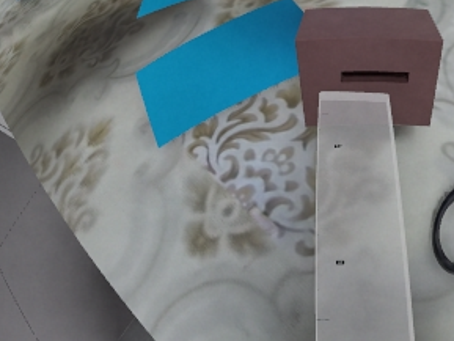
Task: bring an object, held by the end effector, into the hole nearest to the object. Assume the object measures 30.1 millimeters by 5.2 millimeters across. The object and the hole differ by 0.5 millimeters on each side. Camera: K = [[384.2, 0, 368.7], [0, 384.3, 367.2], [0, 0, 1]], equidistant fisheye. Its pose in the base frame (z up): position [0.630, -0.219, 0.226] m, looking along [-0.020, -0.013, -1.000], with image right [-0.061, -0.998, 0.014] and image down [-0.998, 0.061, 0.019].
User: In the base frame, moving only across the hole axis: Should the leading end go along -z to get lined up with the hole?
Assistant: no
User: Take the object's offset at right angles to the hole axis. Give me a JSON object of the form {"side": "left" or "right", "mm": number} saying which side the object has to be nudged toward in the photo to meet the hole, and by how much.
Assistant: {"side": "right", "mm": 9.6}
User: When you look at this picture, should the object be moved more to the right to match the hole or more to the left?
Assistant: right
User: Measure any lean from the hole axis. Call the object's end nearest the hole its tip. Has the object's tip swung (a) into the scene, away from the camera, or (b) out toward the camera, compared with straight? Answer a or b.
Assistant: b
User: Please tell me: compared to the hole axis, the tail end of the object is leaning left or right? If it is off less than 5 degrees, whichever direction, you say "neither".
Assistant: neither
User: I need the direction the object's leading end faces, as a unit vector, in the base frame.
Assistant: [0.98, -0.01, -0.20]
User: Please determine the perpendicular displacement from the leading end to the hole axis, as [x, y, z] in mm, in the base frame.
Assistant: [1.0, -9.6, 3.6]
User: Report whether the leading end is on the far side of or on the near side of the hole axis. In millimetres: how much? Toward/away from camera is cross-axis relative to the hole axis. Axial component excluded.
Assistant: 3.5 mm to the far side
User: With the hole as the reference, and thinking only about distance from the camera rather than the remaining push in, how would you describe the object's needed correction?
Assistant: Closer to the camera
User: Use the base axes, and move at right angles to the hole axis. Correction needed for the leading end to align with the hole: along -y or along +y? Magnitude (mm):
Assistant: 9.6 mm -y
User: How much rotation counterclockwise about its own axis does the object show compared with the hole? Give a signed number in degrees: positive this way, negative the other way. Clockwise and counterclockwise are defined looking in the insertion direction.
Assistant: -5
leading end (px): (353, 95)
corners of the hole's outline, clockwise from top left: (340, 71), (409, 72), (408, 83), (340, 82)
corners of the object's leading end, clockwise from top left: (319, 91), (388, 93), (387, 101), (319, 99)
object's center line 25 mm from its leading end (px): (355, 132)
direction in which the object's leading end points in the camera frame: [-0.05, -0.98, 0.18]
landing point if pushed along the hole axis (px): (353, 83)
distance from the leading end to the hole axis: 10.2 mm
